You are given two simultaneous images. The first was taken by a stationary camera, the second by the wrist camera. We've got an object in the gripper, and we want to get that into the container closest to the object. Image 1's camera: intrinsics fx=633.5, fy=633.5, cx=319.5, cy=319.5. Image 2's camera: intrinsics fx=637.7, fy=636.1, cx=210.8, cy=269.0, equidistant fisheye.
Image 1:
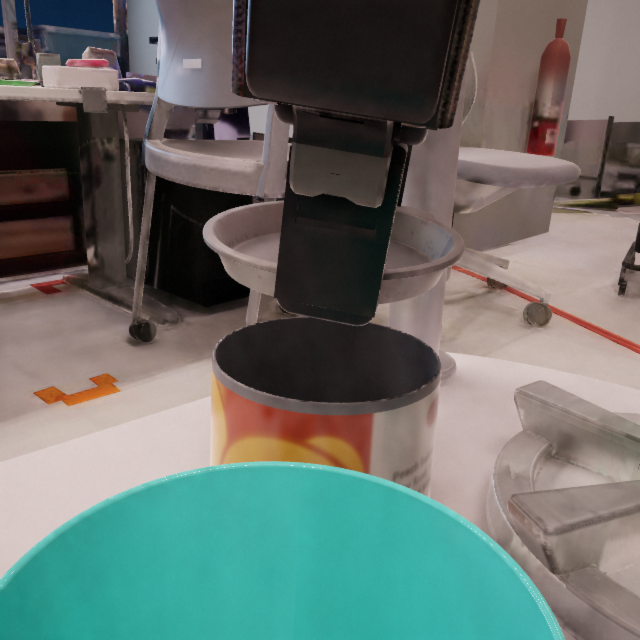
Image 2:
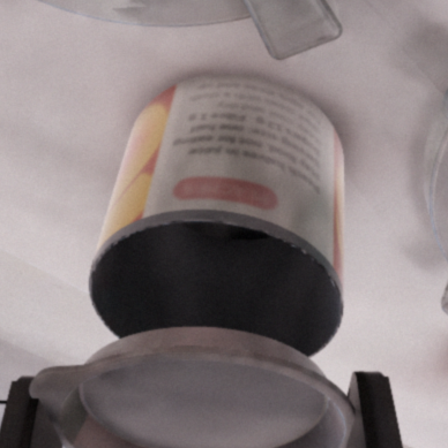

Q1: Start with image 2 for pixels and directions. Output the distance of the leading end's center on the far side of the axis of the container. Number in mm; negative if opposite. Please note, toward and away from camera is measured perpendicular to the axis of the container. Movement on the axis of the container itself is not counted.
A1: 0
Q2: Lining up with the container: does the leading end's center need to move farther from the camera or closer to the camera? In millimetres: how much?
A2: 0 mm
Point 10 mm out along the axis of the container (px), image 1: x=328, y=318
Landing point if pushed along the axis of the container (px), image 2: x=216, y=309
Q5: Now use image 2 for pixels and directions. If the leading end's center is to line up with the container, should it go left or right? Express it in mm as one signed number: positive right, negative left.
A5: -1
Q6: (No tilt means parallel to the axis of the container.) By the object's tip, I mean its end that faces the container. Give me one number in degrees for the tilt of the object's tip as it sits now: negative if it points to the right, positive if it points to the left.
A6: +5°
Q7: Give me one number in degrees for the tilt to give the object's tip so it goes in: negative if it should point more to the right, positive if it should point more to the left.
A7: -5°
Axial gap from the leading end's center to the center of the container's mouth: 25 mm
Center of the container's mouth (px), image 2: x=214, y=309
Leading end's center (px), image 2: x=203, y=400
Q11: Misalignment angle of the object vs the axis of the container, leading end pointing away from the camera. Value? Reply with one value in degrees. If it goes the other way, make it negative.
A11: 2
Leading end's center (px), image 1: x=331, y=264
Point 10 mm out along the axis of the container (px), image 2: x=209, y=344
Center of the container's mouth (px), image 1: x=326, y=353
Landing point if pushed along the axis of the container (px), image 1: x=327, y=354
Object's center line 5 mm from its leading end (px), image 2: x=202, y=420
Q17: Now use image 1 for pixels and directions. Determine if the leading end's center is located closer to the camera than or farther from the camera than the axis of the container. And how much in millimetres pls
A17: 1 mm closer
